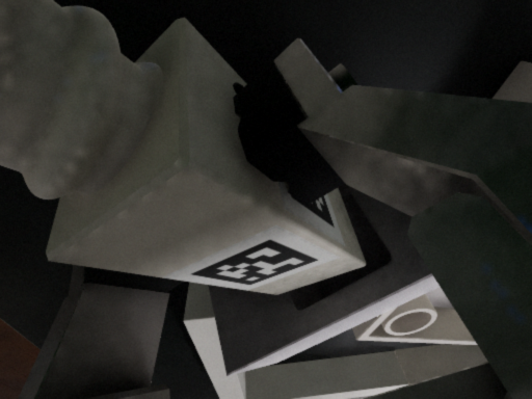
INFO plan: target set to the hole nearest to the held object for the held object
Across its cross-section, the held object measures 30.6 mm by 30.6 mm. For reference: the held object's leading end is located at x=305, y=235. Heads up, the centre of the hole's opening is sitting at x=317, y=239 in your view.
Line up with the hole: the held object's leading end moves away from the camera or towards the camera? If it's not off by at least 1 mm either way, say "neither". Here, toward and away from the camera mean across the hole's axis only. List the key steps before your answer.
Leading end at x=305, y=235, hole at x=317, y=239
Gap along the axis ≈ 3.1 mm
Pushed straight in, it lands at x=310, y=237
Its miss has a component of 7.4 px away from the camera
Scale that way ≈ 2.72 px/mm
Offset = 7.4 / 2.72 = 2.7 mm
Answer: Towards
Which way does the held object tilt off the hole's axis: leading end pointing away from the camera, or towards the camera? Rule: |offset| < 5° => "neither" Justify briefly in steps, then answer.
Leading end at x=305, y=235
50 mm back along its center line: x=181, y=168
If it were straight, that would be at x=172, y=181
The difference has a component of 2.7 px towards the camera
At about 2.82 px/mm, that's 2.7 / 2.82 = 1.0 mm
Its tail end leans asin(1.0 / 50) = 1° that way, so its leading end points away from the camera
Answer: neither
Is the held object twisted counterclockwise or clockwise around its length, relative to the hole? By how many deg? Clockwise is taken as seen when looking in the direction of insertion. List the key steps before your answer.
Across its leading end, its midline runs from x=268, y=251 to x=349, y=217
Matched to the hole, that would run from x=269, y=258 to x=346, y=210
So it's rolled about 10° clockwise
Answer: 10° clockwise
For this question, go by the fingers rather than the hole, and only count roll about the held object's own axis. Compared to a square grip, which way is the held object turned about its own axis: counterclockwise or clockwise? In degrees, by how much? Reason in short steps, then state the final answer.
Across its leading end, its midline runs from x=268, y=251 to x=349, y=217
Square in the fingers, that would run from x=269, y=256 to x=347, y=211
So it's rolled about 8° clockwise
Answer: 8° clockwise
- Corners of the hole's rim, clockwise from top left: x=263, y=225, x=336, y=171, x=394, y=260, x=297, y=312
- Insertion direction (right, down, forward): [0.60, 0.30, 0.74]
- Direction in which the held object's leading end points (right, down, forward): [0.57, 0.34, 0.75]
